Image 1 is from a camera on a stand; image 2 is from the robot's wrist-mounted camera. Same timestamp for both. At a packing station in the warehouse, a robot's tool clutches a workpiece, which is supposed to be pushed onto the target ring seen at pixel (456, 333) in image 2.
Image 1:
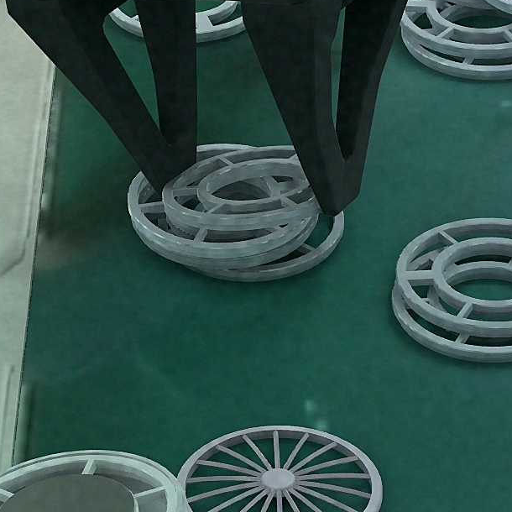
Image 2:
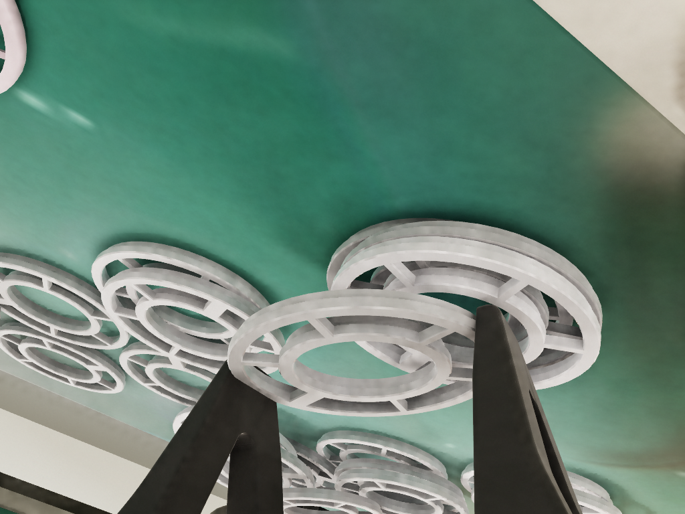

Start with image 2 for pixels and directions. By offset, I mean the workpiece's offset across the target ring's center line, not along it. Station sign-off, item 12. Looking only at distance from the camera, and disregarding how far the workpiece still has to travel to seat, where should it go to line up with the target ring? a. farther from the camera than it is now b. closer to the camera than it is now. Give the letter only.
b
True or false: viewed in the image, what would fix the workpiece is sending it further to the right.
True
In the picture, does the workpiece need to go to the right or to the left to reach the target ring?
It needs to go to the right.
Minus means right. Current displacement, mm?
17 mm
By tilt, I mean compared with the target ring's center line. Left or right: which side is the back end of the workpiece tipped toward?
Right
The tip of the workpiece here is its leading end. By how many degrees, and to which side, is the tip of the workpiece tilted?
14° to the left
